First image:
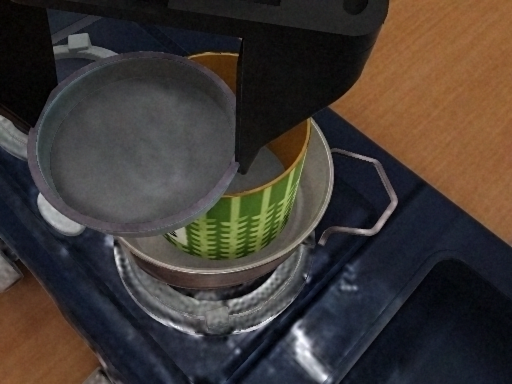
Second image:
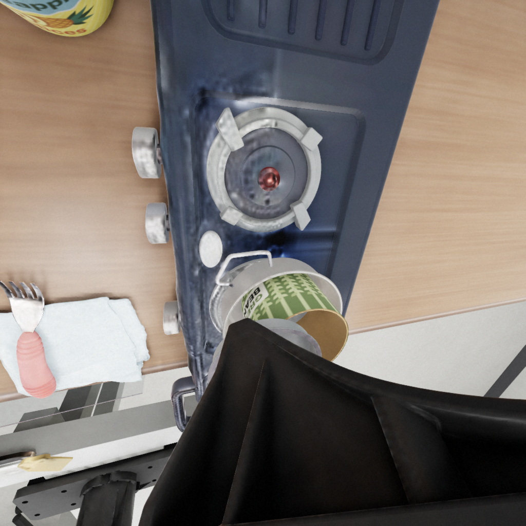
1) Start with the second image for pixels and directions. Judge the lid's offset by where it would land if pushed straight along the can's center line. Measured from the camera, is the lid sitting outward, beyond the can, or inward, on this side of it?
Inward

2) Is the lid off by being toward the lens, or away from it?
Toward the lens, 14.9 mm.

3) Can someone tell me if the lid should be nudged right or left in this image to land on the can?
It should be nudged right.

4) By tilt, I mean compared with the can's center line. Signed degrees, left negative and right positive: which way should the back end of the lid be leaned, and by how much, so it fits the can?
+3°

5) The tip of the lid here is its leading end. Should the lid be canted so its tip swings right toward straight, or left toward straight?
Left
